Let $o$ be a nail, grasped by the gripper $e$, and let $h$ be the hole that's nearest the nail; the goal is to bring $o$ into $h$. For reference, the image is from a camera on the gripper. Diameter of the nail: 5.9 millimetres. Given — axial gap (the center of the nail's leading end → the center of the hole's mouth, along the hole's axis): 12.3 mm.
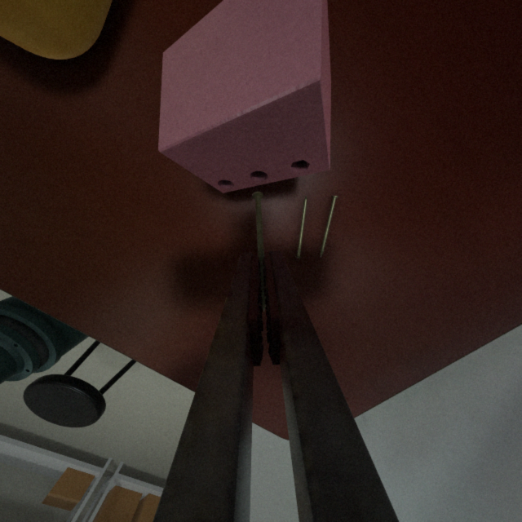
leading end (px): [257, 194]
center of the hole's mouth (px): [258, 176]
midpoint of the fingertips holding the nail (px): [261, 269]
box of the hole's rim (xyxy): [249, 171, 267, 181]
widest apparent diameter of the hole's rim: 18 px
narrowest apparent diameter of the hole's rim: 10 px
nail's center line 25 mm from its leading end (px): [260, 239]
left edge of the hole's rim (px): [249, 176]
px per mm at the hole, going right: 1.8
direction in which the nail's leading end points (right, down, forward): [-0.05, -0.98, 0.20]
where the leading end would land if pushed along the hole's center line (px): [258, 172]

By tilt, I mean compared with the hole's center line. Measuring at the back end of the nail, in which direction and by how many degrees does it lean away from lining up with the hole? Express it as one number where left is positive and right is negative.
-4°

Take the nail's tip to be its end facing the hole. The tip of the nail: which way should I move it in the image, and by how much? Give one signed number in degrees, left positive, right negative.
-4°

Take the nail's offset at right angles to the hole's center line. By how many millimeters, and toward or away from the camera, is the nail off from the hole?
4.0 mm toward the camera.

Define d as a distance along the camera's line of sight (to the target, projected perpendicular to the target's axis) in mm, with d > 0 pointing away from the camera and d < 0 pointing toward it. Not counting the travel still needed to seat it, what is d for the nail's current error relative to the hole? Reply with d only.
-4.0

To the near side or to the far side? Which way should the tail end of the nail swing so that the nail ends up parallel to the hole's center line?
far side

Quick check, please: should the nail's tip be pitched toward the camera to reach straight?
Yes
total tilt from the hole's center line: 11 degrees
